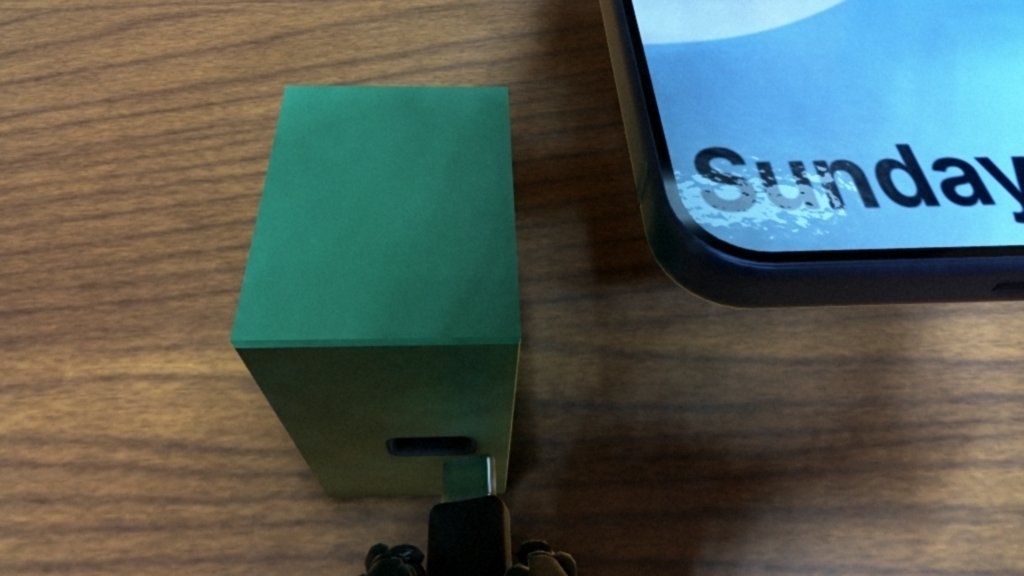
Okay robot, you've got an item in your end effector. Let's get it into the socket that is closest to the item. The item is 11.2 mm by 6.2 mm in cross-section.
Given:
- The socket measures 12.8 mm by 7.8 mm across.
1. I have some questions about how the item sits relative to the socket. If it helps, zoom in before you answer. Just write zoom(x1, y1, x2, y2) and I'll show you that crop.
zoom(330, 280, 620, 570)
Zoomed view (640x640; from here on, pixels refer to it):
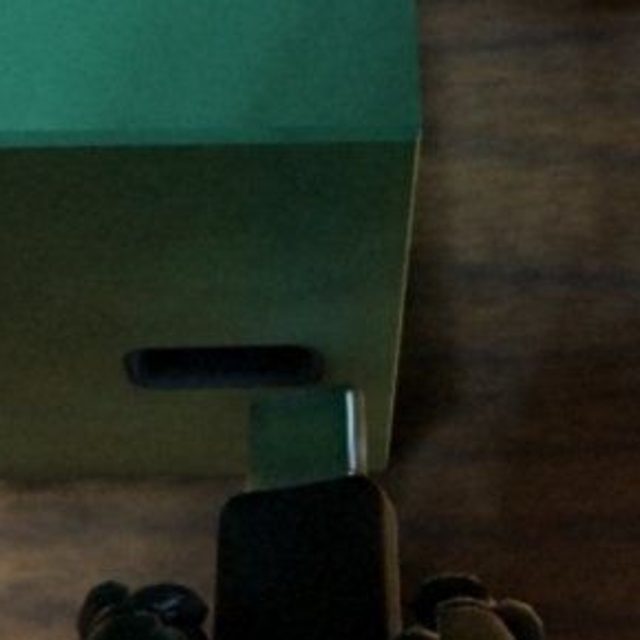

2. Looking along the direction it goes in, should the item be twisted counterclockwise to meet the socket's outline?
No.

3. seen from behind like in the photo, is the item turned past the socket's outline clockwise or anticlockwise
anticlockwise

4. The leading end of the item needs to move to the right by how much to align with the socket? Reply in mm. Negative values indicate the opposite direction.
-6

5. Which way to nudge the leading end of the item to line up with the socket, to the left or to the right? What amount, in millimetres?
6 mm left

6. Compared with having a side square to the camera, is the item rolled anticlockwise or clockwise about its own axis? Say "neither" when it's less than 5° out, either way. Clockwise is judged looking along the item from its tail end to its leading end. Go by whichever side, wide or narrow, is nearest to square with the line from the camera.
Anticlockwise

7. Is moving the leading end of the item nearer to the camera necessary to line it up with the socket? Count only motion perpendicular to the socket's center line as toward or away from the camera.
No

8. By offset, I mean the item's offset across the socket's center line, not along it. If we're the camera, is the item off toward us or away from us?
toward us

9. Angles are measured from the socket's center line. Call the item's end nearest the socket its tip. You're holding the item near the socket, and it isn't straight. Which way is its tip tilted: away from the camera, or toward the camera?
away

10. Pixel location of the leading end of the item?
(306, 393)

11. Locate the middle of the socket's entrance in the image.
(224, 367)

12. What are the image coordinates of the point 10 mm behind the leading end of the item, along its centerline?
(306, 531)

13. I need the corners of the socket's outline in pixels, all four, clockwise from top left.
(127, 349), (314, 345), (315, 384), (139, 388)

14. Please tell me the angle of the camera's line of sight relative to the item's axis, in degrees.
60

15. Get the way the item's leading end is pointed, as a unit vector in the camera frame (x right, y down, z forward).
[-0.05, -0.72, 0.69]

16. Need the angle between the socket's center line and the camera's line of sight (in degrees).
69

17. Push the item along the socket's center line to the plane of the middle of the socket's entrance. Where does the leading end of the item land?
(306, 358)

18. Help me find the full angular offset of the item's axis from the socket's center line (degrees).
10

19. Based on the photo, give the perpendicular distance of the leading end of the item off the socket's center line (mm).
6
